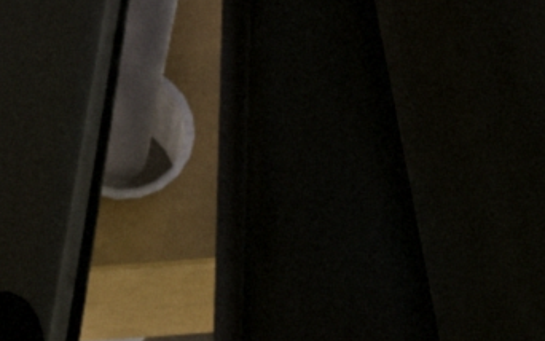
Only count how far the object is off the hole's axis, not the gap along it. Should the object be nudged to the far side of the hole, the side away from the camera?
Yes
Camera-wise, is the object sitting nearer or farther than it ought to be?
nearer
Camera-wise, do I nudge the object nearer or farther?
farther
